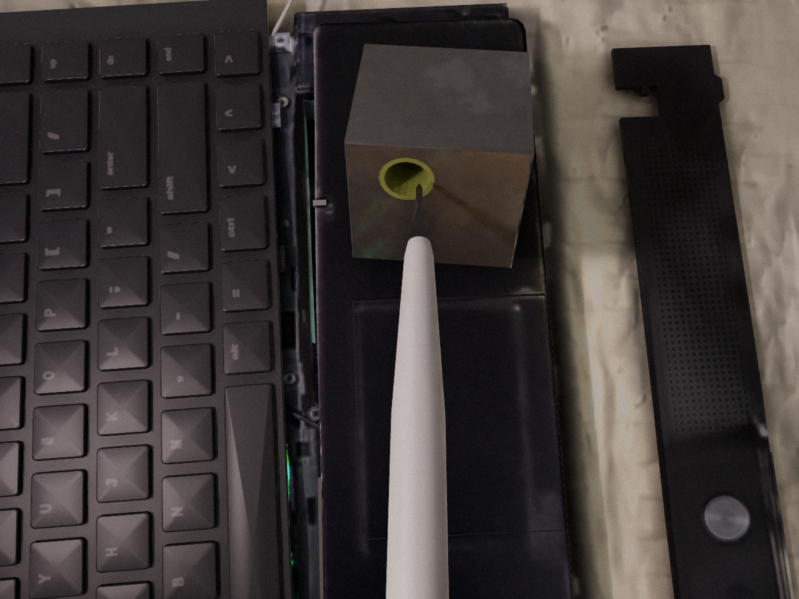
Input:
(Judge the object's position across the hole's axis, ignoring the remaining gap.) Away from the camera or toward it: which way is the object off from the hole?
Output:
toward

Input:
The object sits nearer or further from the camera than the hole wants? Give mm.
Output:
Nearer, 1.8 mm.

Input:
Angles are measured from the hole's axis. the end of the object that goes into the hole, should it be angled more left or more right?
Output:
right

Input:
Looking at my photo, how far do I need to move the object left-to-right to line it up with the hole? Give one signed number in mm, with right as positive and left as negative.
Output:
-3.2 mm

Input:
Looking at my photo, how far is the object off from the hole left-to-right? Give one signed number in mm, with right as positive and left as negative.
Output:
+3.2 mm

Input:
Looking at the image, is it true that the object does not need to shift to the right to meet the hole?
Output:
Yes

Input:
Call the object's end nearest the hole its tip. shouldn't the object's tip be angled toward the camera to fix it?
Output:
no

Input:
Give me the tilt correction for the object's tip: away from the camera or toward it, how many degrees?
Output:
Away from the camera, 2°

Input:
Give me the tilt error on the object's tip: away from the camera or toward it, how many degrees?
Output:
Toward the camera, 2°
